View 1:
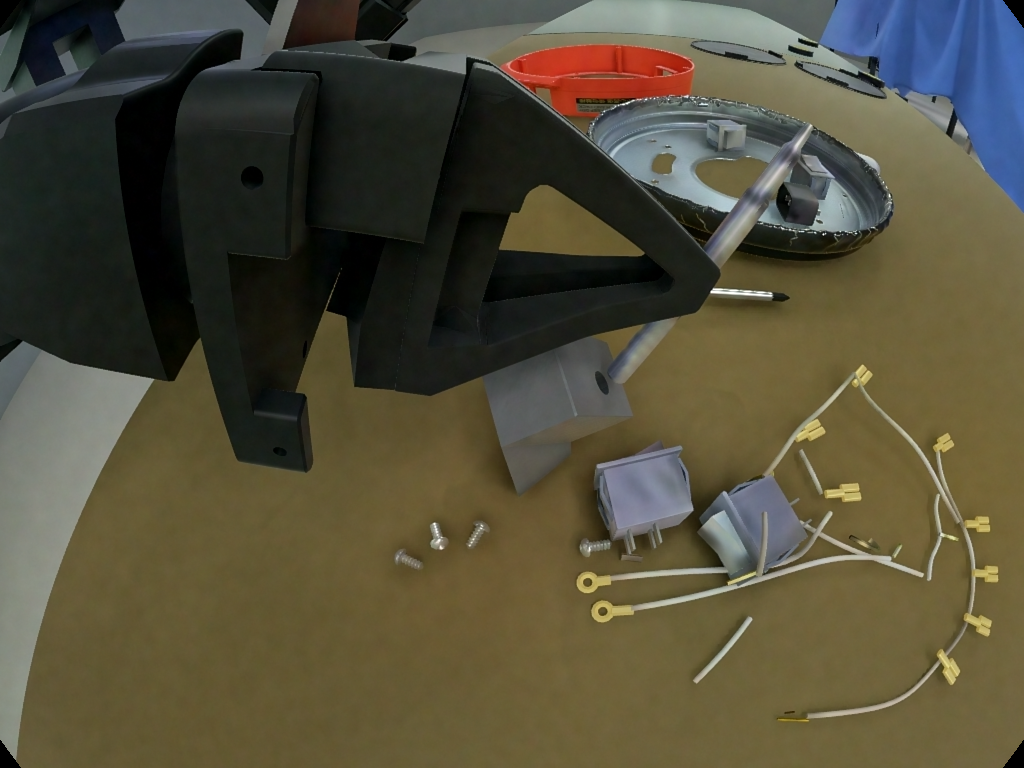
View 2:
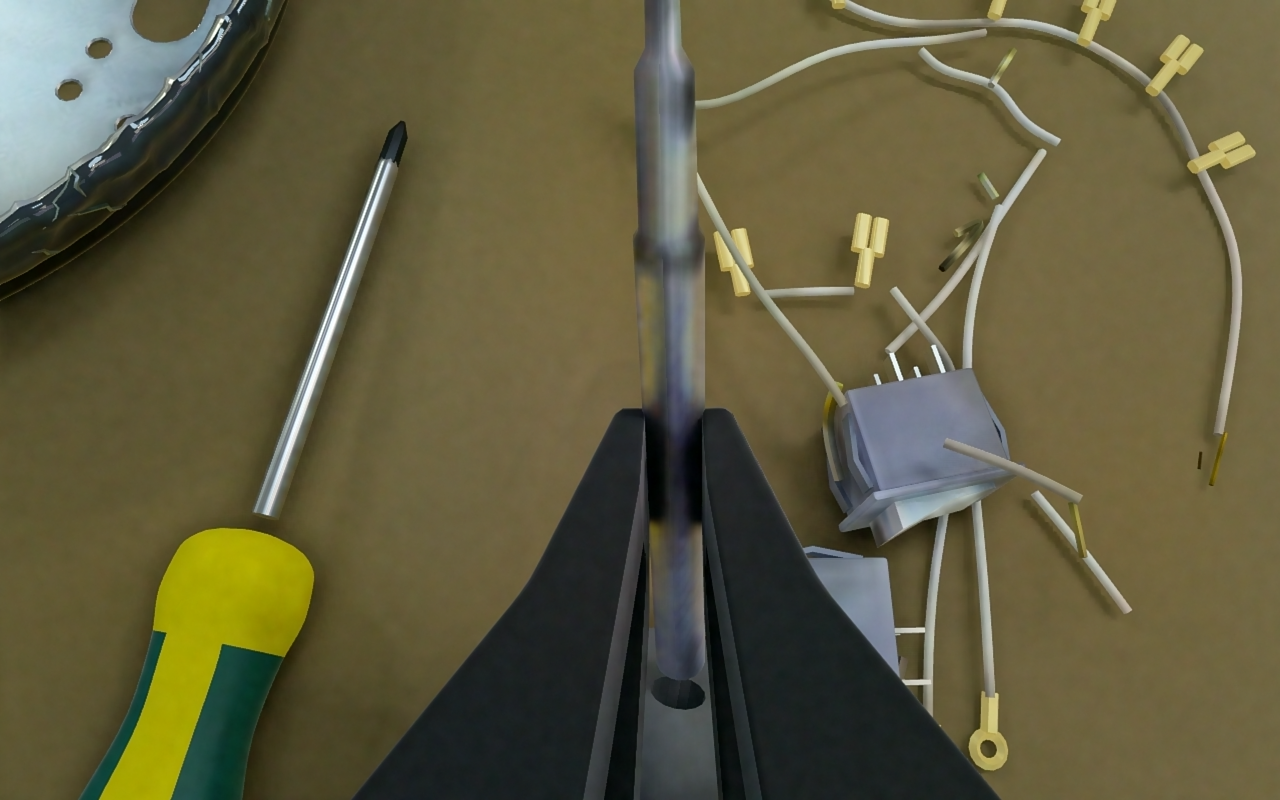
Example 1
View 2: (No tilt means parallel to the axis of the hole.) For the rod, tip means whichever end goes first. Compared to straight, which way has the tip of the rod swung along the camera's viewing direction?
Away from the camera

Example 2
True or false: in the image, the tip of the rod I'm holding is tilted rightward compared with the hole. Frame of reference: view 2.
True

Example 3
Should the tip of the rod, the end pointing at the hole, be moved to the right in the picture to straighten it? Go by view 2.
No

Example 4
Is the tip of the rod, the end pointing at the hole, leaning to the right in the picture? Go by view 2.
Yes
